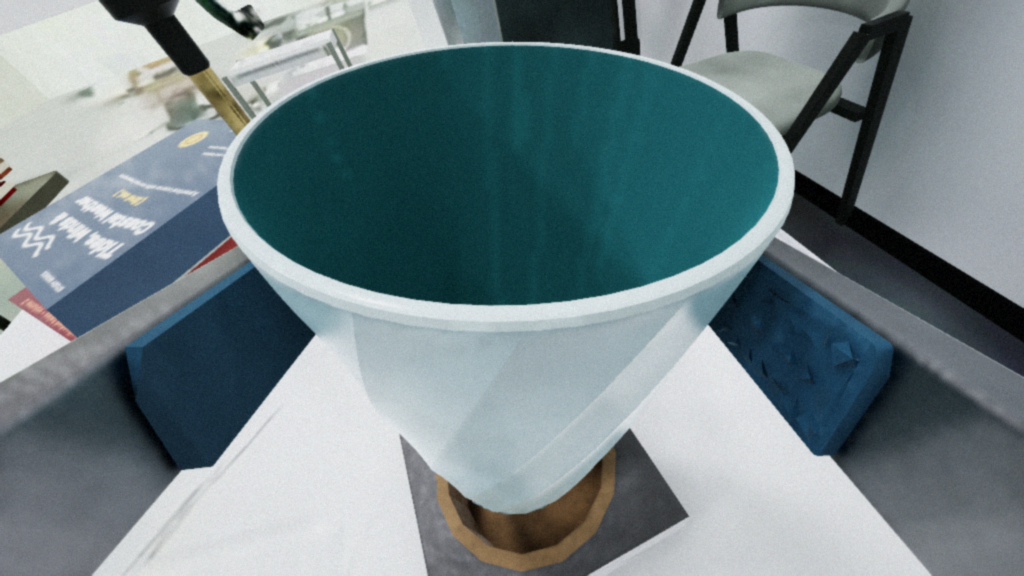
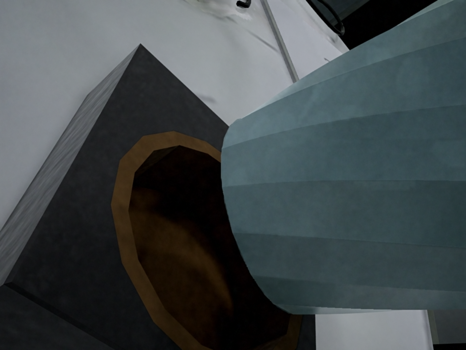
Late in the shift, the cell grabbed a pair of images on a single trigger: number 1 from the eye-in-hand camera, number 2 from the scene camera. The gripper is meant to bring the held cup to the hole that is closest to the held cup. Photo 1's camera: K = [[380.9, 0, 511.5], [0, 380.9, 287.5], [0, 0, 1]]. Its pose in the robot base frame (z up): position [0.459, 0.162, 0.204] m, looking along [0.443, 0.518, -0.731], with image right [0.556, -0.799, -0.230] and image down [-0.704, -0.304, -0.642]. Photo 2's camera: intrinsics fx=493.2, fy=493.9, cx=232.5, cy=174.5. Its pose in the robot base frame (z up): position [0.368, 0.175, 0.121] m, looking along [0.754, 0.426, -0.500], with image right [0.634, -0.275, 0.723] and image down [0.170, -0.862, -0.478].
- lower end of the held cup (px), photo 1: (513, 432)
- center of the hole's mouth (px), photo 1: (521, 457)
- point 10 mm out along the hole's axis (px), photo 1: (516, 450)
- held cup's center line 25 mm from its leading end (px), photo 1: (512, 404)
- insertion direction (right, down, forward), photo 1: [0.23, 0.64, 0.73]
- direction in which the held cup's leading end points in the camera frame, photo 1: [0.01, 0.68, 0.73]
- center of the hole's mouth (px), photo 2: (221, 243)
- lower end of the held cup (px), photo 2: (276, 211)
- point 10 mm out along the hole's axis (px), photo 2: (245, 229)
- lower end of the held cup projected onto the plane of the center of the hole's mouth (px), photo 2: (226, 240)
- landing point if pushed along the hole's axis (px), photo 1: (523, 449)

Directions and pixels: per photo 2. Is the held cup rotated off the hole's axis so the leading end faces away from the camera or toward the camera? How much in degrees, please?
4° toward

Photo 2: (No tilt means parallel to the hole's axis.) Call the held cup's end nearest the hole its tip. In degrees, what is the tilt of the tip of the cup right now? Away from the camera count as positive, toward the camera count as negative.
-4°

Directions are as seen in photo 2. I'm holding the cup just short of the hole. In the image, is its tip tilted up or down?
Up

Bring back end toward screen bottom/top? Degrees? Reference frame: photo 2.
Toward screen top, 12°

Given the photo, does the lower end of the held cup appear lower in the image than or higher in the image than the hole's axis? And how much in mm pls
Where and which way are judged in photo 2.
0 mm

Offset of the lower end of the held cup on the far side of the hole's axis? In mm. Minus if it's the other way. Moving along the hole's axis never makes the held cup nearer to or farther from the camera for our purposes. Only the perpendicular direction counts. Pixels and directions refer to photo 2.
4

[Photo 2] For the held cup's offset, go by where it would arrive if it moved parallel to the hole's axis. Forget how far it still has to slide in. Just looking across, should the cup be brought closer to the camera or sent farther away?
closer

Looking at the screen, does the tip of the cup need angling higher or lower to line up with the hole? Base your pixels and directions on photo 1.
Higher

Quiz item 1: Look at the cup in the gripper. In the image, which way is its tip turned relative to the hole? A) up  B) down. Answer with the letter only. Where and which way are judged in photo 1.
B
